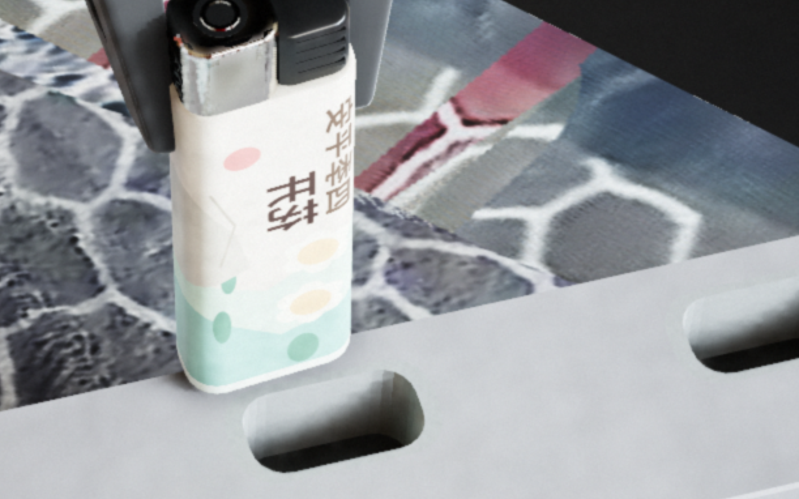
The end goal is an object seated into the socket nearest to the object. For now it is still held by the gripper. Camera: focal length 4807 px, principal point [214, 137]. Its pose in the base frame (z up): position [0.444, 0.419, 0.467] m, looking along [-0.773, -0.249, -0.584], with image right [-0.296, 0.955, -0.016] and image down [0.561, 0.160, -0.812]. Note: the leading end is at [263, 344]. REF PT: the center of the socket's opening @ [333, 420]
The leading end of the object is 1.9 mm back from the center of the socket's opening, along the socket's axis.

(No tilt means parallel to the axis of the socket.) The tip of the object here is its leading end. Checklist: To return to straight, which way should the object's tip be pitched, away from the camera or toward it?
The tip should be pitched 3° toward the camera.

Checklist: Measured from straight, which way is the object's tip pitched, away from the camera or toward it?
The tip is pitched 3° away from the camera.

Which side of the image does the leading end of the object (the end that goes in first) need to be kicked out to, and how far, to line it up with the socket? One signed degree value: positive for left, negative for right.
2°

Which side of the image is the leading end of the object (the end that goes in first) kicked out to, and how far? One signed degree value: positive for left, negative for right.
-2°

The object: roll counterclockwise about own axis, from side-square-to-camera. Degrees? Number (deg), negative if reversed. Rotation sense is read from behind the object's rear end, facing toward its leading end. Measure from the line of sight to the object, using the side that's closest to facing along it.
+18

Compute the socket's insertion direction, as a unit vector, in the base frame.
[-0.28, -0.13, -0.95]

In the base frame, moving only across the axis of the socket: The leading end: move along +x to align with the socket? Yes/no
yes

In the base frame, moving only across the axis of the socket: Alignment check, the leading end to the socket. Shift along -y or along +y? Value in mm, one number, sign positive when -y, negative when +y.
-12.1

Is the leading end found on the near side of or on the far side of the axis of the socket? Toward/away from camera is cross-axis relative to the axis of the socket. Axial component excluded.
far side

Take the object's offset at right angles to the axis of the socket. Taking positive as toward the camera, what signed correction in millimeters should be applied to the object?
+10.4 mm

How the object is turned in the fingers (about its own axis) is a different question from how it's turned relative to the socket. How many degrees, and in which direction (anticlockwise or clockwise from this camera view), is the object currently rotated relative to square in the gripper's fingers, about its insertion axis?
3°, anticlockwise

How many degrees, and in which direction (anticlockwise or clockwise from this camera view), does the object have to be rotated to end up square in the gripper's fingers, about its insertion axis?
3°, clockwise

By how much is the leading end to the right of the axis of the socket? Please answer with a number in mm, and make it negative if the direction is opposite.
-10.2

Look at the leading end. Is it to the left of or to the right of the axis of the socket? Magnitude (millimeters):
left, 10.2 mm

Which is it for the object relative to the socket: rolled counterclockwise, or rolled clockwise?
counterclockwise

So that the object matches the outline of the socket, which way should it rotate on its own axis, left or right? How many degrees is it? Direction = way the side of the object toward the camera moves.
left, 3 degrees

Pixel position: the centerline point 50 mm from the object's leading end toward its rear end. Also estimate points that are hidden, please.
[261, 141]

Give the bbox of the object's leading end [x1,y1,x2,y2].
[177, 293, 350, 396]

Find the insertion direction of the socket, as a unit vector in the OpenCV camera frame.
[-0.02, 0.60, 0.80]

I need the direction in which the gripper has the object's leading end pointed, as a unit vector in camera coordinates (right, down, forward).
[0.01, 0.55, 0.83]

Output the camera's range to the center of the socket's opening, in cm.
65.1 cm

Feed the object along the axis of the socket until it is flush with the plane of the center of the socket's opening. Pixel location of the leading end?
[263, 352]

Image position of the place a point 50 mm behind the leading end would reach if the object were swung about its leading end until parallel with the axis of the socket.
[276, 123]
